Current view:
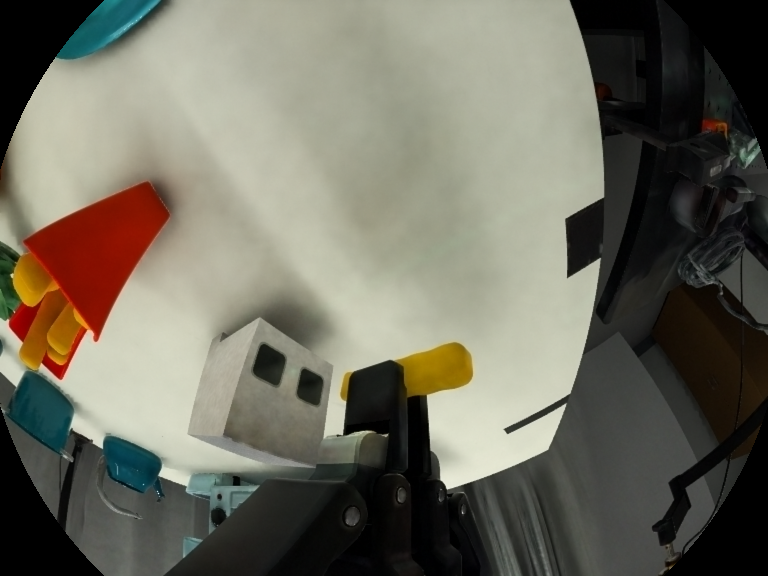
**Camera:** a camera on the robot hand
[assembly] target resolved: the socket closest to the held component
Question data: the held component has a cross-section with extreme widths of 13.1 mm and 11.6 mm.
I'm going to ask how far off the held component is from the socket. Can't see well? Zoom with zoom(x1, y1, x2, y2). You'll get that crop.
zoom(270, 270, 480, 480)
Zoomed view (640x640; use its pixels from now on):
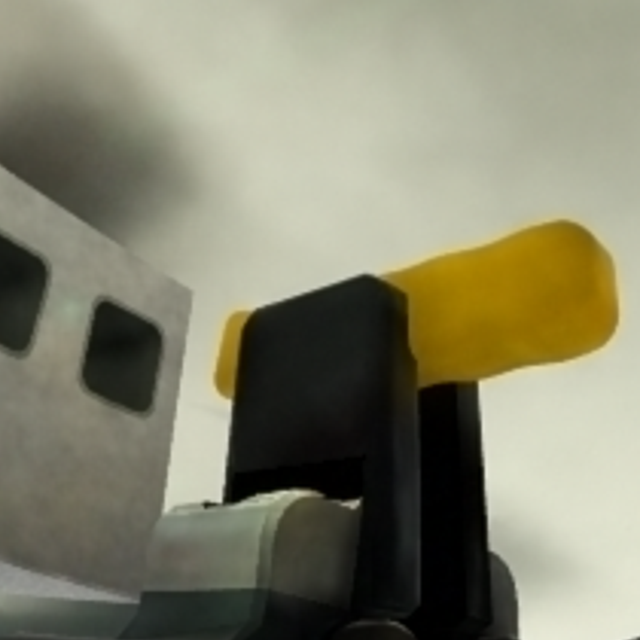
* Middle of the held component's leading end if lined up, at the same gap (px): [240, 326]
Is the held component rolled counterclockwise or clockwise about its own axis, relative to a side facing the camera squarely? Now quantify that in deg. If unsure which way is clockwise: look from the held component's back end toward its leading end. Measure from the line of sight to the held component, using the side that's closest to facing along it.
Clockwise, 30°
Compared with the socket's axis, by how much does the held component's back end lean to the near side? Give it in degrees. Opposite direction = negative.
+3
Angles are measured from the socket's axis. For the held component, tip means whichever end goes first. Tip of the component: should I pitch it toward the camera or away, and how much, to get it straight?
Toward, 3°
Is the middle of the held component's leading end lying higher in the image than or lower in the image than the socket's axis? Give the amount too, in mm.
Lower, 5.3 mm
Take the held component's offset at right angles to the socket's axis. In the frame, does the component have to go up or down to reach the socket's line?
It has to go up in the frame.
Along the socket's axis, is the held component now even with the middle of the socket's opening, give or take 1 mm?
No
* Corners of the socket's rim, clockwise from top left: [98, 293], [164, 330], [150, 419], [79, 386]
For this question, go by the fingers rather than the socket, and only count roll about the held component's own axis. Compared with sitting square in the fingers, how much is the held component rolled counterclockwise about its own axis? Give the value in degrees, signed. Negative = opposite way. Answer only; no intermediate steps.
-2
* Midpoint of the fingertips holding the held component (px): [353, 323]
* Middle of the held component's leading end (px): [237, 366]
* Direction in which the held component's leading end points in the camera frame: [-0.80, 0.36, 0.48]
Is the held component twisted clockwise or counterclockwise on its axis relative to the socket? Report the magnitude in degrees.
Clockwise, 2°
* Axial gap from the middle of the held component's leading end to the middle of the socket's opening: 24.9 mm
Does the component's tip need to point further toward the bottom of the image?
Yes
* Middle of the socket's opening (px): [124, 357]
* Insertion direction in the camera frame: [-0.81, 0.39, 0.44]
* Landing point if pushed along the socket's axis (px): [118, 393]
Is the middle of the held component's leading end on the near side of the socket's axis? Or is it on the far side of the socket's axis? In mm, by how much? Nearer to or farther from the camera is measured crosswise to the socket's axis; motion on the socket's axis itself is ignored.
Near side, 3.2 mm
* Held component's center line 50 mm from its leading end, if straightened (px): [587, 265]
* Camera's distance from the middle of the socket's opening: 13.6 cm
